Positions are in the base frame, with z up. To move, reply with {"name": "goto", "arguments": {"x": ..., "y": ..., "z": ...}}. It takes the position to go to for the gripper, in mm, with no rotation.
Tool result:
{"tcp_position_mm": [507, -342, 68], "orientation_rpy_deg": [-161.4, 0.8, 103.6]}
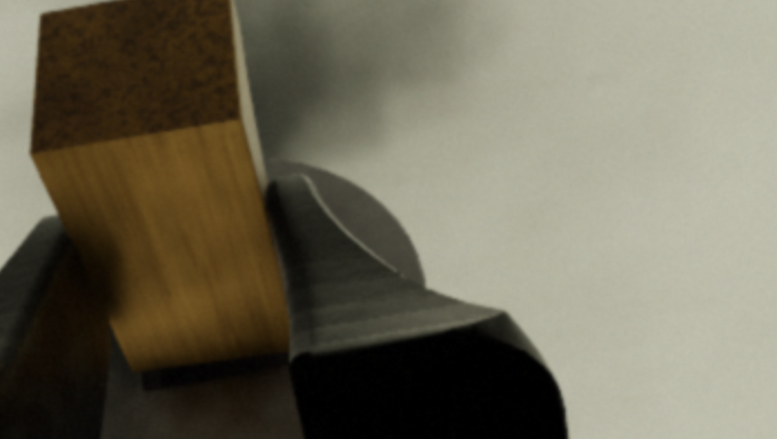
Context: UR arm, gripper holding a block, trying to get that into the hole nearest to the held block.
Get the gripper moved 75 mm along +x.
{"name": "goto", "arguments": {"x": 582, "y": -342, "z": 68}}
